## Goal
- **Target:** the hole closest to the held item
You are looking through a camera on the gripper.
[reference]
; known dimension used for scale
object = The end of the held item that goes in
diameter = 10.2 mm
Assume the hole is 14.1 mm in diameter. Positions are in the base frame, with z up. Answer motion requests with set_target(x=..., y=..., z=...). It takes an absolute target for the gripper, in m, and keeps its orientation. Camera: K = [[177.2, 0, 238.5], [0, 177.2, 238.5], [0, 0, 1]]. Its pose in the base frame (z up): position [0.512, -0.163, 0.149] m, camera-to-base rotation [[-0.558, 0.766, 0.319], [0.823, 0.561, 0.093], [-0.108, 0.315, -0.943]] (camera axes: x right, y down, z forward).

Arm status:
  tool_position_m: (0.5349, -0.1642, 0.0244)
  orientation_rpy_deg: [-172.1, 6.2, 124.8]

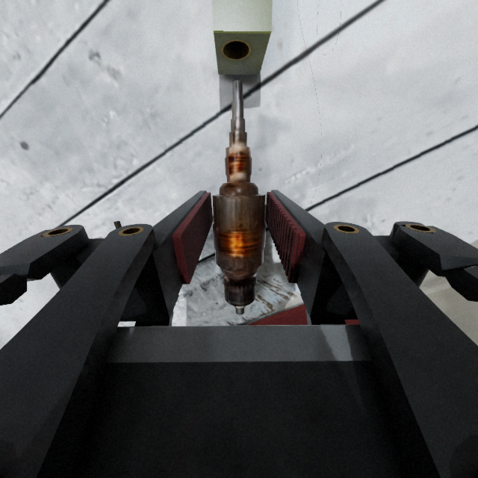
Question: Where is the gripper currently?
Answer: (0.5349, -0.1642, 0.0244)
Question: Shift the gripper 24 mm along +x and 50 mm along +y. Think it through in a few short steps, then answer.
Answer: Now at (0.5349, -0.1642, 0.0244)
Move by (0.0240, 0.0500, 0.0000)
x: 0.5349 + 0.0240 = 0.5589
y: -0.1642 + 0.0500 = -0.1142
z: 0.0244 + 0.0000 = 0.0244
Answer: set_target(x=0.5589, y=-0.1142, z=0.0244)
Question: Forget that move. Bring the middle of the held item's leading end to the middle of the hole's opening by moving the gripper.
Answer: set_target(x=0.5217, y=-0.1750, z=0.0178)
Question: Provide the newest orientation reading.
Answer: [-172.1, 6.2, 124.8]
